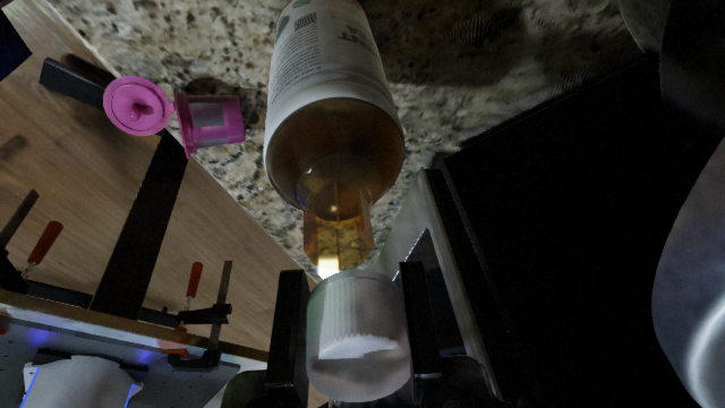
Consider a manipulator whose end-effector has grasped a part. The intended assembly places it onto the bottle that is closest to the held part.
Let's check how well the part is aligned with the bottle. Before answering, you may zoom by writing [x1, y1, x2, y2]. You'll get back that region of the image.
[230, 138, 500, 408]
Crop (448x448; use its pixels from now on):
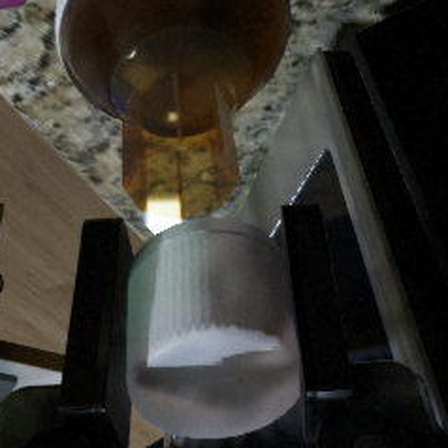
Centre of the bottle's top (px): x=181, y=183
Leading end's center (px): x=207, y=275
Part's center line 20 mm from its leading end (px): x=217, y=365
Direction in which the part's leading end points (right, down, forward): [-0.10, -0.57, 0.82]
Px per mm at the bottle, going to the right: 4.6
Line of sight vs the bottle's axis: 49 degrees
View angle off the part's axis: 48 degrees
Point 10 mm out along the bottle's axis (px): x=185, y=219
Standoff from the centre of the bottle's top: 25 mm
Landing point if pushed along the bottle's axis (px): x=196, y=179
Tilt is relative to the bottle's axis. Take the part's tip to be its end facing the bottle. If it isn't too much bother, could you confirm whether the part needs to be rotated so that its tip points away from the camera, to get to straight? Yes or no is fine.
No
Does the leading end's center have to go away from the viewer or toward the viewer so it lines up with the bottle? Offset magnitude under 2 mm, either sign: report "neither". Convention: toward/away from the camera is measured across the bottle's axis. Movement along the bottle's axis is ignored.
neither
